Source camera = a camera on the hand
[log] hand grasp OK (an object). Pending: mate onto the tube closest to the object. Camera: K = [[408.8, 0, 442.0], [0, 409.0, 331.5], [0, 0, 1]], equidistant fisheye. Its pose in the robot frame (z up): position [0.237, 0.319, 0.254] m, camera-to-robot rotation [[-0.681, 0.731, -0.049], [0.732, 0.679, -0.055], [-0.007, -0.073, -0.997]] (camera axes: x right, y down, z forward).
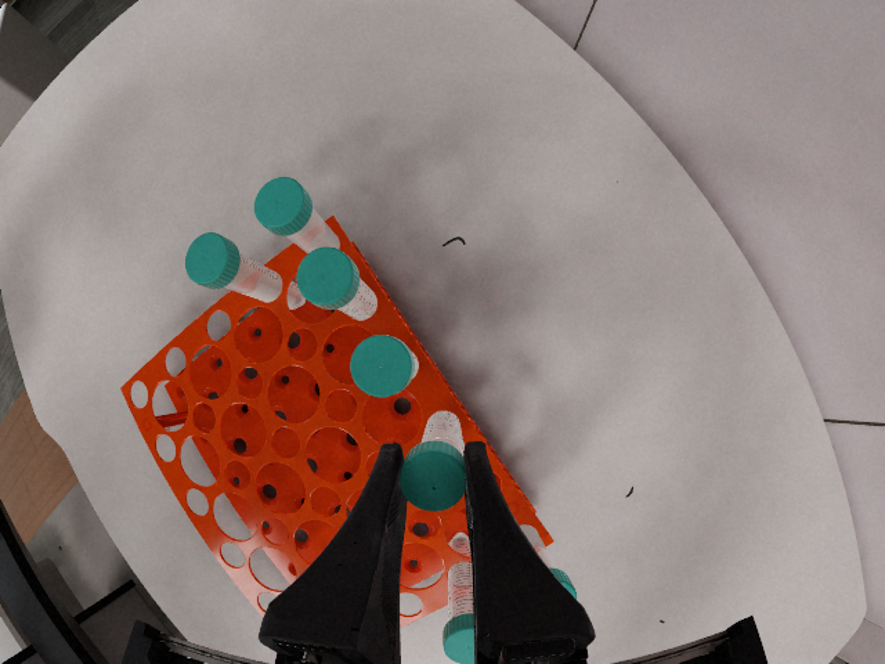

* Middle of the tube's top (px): (441, 459)
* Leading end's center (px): (434, 470)
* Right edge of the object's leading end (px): (467, 470)
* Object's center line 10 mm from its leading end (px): (433, 481)
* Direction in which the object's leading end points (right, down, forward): [0.03, -0.02, 1.00]
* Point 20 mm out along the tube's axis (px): (441, 475)

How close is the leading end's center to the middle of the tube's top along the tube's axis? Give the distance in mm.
Can't tell exactly from nearly end-on: about 0 to 9 mm. A side view would settle it.
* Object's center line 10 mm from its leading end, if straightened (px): (433, 479)
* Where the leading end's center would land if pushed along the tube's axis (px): (434, 469)

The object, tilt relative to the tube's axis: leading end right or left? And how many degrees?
1.1 degrees right

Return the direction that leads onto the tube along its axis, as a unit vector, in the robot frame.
[0.00, 0.00, -1.00]

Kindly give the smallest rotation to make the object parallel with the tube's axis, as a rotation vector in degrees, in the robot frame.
[3, -5, 0]

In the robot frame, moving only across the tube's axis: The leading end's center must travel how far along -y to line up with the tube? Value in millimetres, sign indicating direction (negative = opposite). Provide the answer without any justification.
0.6

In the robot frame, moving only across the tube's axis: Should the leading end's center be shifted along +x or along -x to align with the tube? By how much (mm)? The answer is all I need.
4.1 mm -x

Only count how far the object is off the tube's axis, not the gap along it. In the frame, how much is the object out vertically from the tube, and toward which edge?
3.5 mm, toward the bottom edge

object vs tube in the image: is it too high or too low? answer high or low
low
